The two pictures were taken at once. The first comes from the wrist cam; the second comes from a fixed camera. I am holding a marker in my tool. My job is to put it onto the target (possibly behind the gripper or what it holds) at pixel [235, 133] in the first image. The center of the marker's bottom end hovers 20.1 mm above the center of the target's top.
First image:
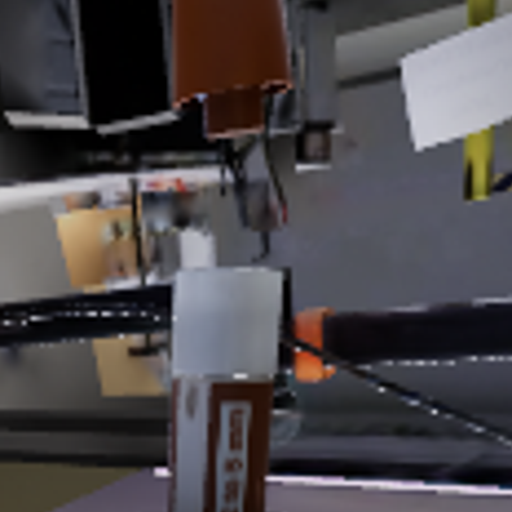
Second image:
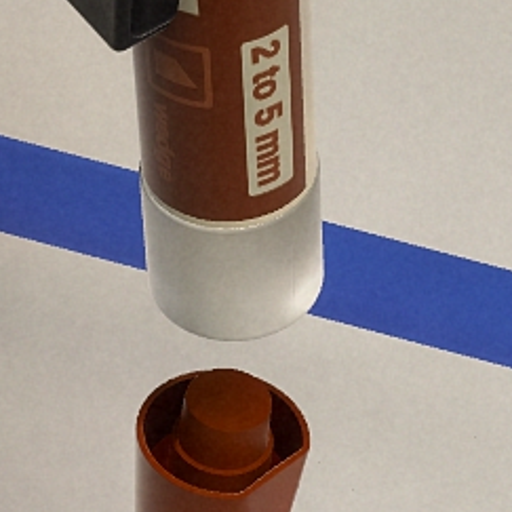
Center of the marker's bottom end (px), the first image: (229, 270)
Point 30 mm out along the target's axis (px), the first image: (248, 330)
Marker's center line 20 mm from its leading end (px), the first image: (222, 394)
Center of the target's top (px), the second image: (228, 399)
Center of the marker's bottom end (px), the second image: (235, 277)
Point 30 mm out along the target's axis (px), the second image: (261, 194)
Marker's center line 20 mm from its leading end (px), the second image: (227, 139)
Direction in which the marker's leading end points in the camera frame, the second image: [0.01, 0.62, 0.78]
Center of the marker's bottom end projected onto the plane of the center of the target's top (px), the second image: (214, 412)
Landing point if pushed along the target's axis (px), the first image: (219, 136)
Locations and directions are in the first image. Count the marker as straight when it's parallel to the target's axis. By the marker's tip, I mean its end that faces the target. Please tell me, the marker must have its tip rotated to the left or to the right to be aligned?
To the left.
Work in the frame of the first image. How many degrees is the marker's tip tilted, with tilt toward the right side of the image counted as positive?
8°
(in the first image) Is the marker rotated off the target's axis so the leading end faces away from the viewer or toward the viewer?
Away
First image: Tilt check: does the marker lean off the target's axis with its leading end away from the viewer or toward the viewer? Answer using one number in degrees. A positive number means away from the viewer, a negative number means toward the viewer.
4
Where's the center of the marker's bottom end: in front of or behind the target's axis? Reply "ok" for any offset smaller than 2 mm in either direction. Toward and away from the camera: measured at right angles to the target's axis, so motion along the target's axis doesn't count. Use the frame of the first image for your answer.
ok
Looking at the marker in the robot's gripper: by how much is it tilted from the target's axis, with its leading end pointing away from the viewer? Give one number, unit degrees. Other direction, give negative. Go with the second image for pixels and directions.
4
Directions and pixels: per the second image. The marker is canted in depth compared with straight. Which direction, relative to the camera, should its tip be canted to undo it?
Toward the camera
